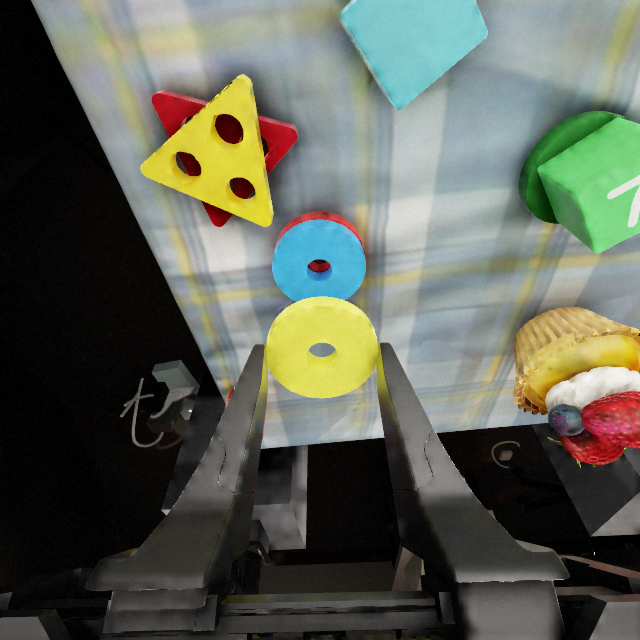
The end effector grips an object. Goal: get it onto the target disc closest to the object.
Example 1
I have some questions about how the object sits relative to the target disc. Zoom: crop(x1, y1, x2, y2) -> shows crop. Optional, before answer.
crop(210, 190, 450, 430)
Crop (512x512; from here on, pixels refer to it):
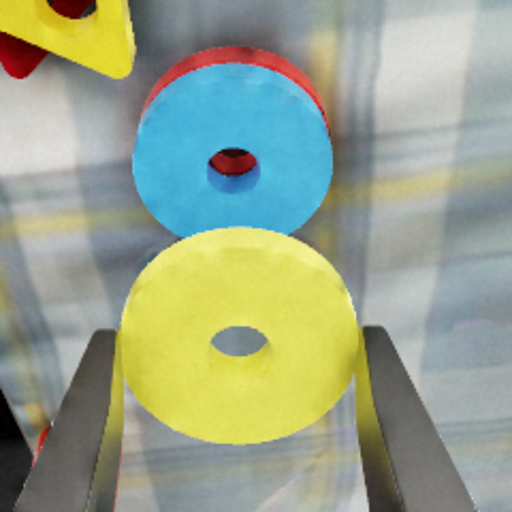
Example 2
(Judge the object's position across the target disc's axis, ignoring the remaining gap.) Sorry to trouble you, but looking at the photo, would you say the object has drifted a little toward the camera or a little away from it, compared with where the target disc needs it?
away
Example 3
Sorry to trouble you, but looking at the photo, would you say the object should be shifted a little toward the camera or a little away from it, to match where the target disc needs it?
toward
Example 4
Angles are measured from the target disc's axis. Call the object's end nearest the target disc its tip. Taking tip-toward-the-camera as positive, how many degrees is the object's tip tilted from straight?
-11 degrees
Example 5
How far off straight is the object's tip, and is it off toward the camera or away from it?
11°, away from the camera
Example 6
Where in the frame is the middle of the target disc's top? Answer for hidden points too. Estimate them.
[232, 172]
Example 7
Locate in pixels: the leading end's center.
[238, 329]
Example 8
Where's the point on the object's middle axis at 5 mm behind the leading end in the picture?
[239, 345]
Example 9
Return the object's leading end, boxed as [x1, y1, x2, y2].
[122, 225, 353, 419]
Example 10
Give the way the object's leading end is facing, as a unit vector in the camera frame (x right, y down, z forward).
[-0.01, -0.50, 0.87]
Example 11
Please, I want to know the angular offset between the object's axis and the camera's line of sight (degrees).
34
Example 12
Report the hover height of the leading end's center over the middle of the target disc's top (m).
0.038
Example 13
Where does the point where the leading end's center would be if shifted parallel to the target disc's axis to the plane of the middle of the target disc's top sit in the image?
[236, 212]
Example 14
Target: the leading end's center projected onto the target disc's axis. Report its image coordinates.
[234, 286]
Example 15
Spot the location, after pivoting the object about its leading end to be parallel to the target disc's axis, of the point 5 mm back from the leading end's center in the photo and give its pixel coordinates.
[239, 348]
